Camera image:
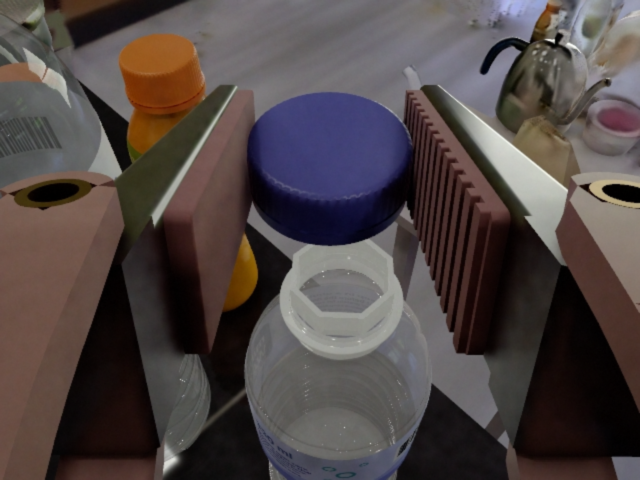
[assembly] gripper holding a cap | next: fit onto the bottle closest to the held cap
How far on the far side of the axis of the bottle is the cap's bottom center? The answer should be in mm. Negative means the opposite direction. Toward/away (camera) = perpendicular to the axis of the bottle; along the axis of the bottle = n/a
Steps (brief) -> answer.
Bottom at (328, 184), bottle at (342, 273)
Gap along the axis ≈ 26.9 mm
Pushed straight on, it lands at (327, 263)
Its miss has a component of 9.0 px away from the camera
Scale that way ≈ 3.42 px/mm
Offset = 9.0 / 3.42 = 2.6 mm
So: +2.6
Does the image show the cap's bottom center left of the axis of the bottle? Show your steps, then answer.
Bottom at (328, 184), bottle at (342, 273)
Gap along the axis ≈ 26.9 mm
Pushed straight on, it lands at (327, 263)
Its miss has a component of 14.9 px left
Scale that way ≈ 4.19 px/mm
Offset = 14.9 / 4.19 = 3.6 mm
So: Yes
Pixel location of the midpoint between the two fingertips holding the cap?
(328, 137)
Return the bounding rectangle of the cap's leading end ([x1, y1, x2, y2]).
[250, 134, 407, 245]
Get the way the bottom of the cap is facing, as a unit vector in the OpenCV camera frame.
[0.00, 0.63, 0.78]
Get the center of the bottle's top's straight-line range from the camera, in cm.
12.4 cm
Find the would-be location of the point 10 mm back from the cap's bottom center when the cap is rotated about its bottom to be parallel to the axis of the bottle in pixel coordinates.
(329, 146)
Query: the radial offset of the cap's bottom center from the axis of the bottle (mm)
4.4 mm
